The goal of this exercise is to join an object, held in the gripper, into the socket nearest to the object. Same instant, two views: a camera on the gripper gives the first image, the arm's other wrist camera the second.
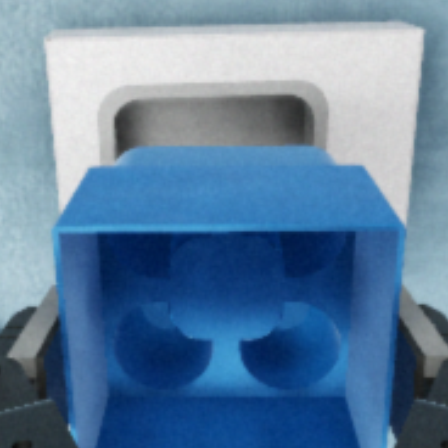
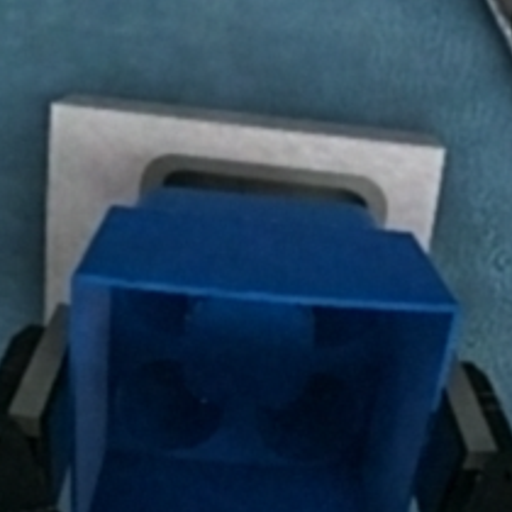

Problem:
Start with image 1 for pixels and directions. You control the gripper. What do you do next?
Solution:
Tilt the object's rear end 5 deg right and 2 deg farther from the camera, pivoting on its leading end. Move the object 2 mm right and 5 mm closer to the camera. Then push it straight in.
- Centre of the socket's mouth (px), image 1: [215, 192]
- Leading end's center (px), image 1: [225, 251]
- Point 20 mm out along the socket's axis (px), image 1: [221, 217]
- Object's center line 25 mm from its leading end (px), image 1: [226, 295]
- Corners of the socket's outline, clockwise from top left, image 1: [110, 99], [315, 93], [308, 276], [121, 285]
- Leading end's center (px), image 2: [246, 310]
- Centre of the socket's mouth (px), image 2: [253, 281]
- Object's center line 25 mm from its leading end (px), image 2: [247, 361]
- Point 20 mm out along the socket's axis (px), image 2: [247, 310]
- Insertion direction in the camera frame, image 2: [0.11, -0.15, 0.98]
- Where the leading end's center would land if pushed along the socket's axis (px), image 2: [256, 264]
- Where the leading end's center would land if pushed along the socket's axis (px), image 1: [214, 208]
